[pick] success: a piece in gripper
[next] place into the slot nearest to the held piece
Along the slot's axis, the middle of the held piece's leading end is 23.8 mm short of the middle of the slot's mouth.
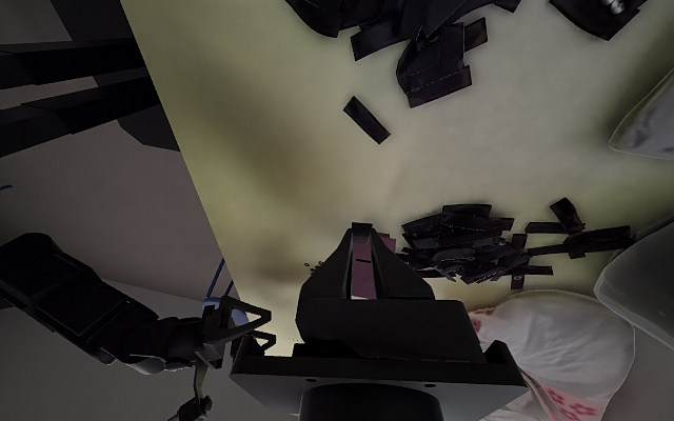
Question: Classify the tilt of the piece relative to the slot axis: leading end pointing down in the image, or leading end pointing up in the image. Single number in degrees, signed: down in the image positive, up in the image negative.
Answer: +1.2
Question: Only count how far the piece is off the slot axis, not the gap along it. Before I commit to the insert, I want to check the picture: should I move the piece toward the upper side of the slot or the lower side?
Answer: Move it toward the lower side in the picture.
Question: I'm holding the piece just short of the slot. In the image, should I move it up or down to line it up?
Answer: down
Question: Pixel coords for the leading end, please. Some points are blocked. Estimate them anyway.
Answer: (358, 243)
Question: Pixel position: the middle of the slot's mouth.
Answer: (363, 261)
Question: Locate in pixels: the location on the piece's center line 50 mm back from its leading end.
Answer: (361, 227)
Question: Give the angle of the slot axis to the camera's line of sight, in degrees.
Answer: 8.9 degrees
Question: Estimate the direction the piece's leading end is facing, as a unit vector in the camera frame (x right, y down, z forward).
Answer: [0.05, 0.38, 0.92]
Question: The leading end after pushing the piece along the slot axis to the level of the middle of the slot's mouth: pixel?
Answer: (357, 248)
